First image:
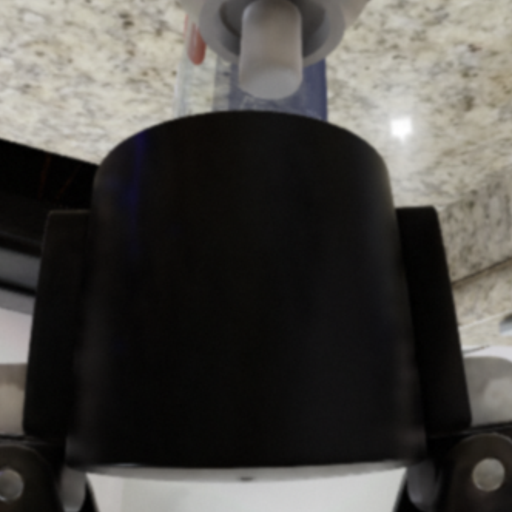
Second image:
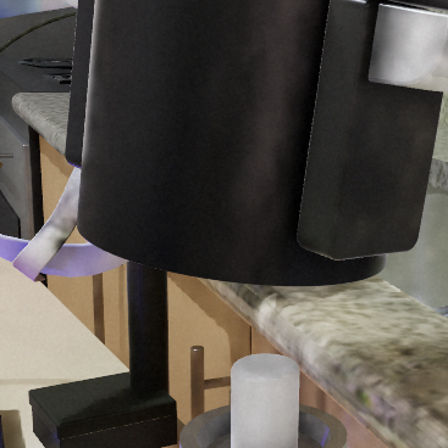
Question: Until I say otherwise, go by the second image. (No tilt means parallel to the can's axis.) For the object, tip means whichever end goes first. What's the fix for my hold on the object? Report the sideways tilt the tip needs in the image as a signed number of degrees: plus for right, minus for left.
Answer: 6.6°
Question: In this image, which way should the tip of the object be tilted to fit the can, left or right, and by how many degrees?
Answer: Right, 6.6 degrees
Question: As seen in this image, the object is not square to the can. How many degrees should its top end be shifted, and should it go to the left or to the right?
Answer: 6.6 degrees, to the left
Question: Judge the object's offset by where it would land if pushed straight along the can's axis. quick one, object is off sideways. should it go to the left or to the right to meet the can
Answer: to the right
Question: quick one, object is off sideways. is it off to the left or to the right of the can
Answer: to the left
